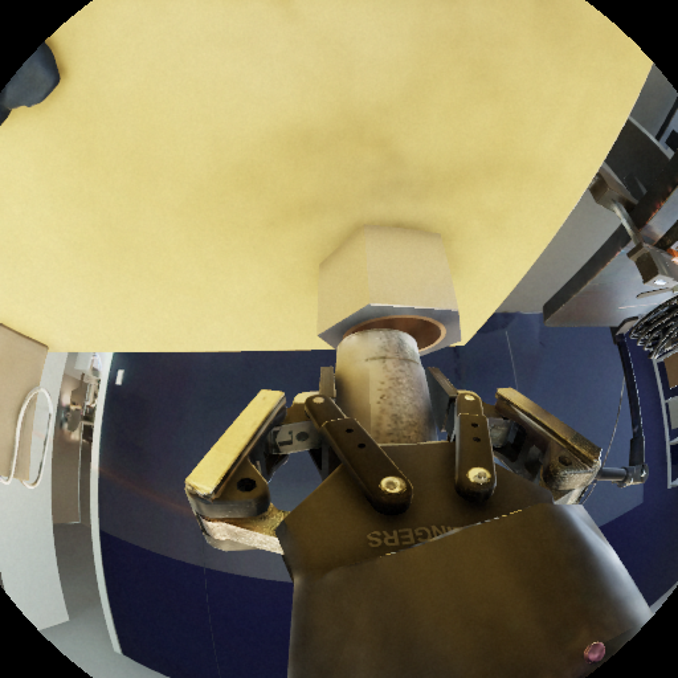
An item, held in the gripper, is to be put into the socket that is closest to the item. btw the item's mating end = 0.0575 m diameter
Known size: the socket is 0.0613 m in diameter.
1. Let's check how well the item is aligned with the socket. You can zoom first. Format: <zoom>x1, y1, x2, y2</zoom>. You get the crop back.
<zoom>270, 240, 490, 460</zoom>
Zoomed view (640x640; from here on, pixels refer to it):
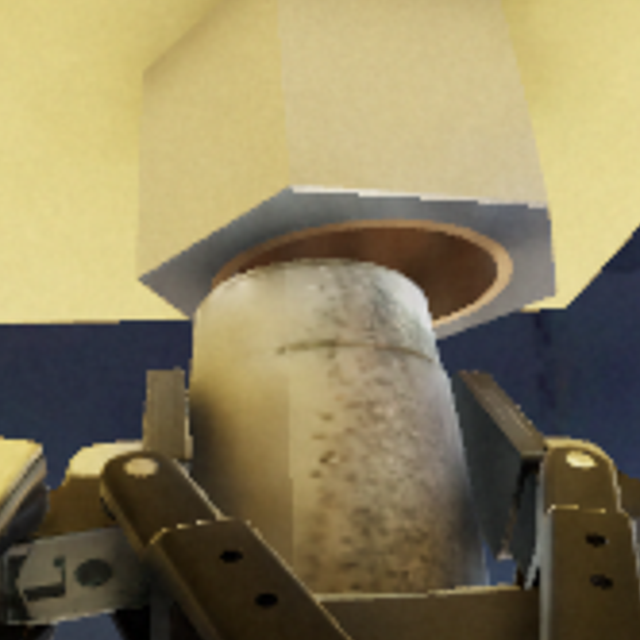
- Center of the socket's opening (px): [361, 289]
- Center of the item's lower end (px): [310, 309]
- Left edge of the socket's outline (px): [223, 299]
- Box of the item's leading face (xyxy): [197, 256, 422, 350]
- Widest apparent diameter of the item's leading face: 226 px
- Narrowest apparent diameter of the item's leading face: 93 px
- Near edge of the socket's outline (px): [361, 227]
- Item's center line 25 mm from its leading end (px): [317, 424]
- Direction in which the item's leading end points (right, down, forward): [-0.01, -0.91, 0.42]
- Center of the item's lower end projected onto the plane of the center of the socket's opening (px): [308, 281]
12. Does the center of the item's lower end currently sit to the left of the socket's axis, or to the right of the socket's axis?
Left
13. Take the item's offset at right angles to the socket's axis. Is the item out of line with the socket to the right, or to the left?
left
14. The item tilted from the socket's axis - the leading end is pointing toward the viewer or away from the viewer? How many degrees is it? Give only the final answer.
3° away
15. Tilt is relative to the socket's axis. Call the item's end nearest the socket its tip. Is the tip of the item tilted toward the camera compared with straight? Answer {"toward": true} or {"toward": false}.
{"toward": false}
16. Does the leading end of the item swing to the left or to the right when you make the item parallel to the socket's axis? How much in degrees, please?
1° right
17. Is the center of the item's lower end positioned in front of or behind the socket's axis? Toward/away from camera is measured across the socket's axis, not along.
In front
